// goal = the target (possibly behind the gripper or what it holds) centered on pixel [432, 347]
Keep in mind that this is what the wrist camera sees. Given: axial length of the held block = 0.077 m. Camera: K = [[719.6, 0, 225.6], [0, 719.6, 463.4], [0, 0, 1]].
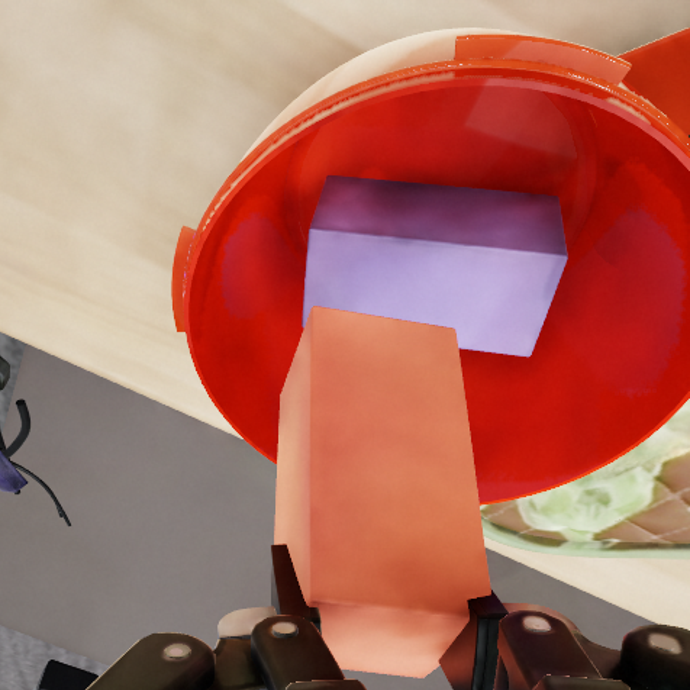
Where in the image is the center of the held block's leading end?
(362, 363)

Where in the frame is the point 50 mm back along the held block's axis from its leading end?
(370, 529)

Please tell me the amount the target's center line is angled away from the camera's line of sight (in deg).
38.7°

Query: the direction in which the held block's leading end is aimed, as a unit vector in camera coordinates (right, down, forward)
[0.07, -0.83, 0.55]

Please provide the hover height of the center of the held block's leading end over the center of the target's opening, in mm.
8.0 mm

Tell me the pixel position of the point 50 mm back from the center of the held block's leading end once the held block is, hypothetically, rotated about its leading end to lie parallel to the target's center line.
(347, 510)

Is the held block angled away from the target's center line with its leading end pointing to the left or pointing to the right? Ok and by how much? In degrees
Left, 5.8°

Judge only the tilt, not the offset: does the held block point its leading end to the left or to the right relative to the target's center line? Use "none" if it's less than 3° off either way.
Left

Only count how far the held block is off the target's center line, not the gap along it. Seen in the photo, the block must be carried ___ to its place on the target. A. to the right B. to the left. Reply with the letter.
A

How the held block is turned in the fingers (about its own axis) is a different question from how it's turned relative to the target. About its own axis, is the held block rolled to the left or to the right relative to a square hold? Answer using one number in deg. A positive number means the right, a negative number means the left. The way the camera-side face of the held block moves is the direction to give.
8.8

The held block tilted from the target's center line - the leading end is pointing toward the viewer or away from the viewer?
Toward
